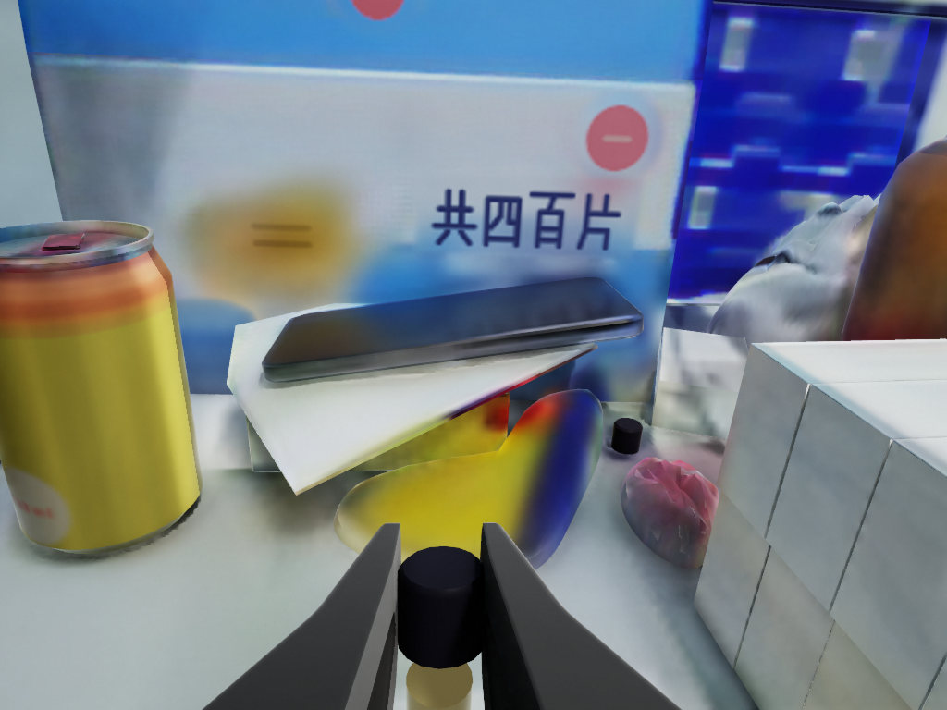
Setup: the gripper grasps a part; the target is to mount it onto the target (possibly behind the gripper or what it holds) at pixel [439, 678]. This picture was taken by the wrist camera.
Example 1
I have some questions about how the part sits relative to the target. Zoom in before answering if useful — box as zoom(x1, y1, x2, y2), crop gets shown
zoom(370, 510, 570, 710)
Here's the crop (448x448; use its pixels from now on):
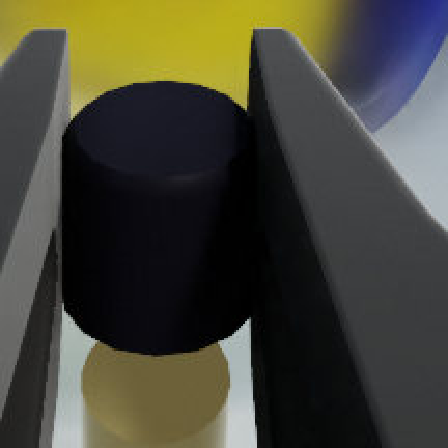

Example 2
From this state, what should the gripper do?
Tilt the part's top 10° toward the viewer, pivoting on its bottom. Move the part 1.7 mm toward the viewer. Then slide it straight on.
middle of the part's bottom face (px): (160, 291)
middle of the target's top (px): (156, 377)
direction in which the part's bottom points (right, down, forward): [-0.03, 0.98, 0.22]
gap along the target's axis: 7.0 mm
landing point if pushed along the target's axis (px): (159, 358)
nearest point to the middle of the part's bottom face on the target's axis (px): (157, 309)
